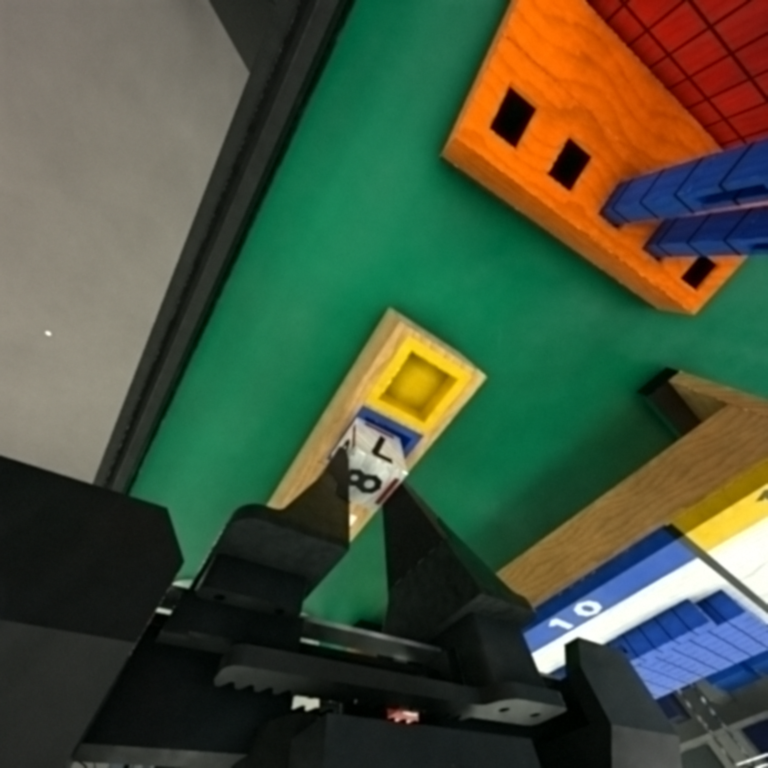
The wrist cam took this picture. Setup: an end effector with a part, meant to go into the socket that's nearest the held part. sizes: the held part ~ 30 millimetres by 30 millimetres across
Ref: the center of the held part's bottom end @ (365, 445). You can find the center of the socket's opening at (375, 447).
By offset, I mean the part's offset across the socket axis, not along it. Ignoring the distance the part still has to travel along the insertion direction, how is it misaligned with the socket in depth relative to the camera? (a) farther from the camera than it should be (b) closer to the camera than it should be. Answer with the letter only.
b

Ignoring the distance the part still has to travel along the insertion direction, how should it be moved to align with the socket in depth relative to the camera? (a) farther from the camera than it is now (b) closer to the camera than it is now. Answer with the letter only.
a

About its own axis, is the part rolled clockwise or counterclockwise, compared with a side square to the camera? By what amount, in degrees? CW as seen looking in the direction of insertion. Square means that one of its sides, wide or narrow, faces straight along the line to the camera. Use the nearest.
clockwise, 33°

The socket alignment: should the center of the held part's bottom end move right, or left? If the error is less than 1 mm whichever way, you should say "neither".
right

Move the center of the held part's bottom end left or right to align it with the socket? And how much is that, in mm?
right, 5.6 mm
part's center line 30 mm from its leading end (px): (366, 483)
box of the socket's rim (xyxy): [339, 416, 411, 474]
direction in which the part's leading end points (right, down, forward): [-0.08, -0.40, 0.91]
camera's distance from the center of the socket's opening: 16.4 cm

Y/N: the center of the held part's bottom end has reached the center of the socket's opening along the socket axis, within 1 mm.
yes
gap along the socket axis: 1.0 mm
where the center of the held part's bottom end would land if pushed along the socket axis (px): (365, 444)
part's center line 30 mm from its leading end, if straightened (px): (367, 483)
